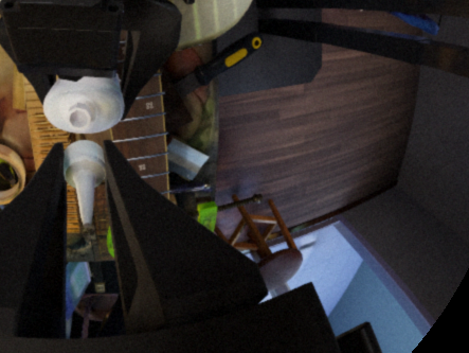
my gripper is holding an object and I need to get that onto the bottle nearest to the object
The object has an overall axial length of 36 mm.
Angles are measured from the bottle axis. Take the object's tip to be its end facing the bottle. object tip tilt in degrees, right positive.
-7
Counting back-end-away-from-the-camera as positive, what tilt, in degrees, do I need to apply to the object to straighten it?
-7 degrees
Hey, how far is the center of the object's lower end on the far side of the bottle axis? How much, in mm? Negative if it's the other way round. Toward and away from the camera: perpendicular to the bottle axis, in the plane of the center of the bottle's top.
3.0
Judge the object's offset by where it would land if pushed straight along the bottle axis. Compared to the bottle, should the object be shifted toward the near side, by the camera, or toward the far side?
Toward the near side, 3.0 mm.
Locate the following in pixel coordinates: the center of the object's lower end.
x=84, y=157
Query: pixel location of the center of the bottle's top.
x=78, y=119
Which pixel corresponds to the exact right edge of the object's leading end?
x=104, y=159
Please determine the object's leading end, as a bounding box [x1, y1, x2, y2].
[63, 140, 104, 172]
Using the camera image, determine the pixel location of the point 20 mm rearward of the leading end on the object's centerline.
x=85, y=191
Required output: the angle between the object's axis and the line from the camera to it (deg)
37
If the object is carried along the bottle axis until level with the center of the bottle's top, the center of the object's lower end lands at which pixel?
x=88, y=127
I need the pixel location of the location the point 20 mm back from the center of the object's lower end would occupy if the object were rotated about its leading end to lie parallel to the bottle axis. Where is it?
x=79, y=184
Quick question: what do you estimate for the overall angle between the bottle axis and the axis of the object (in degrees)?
10
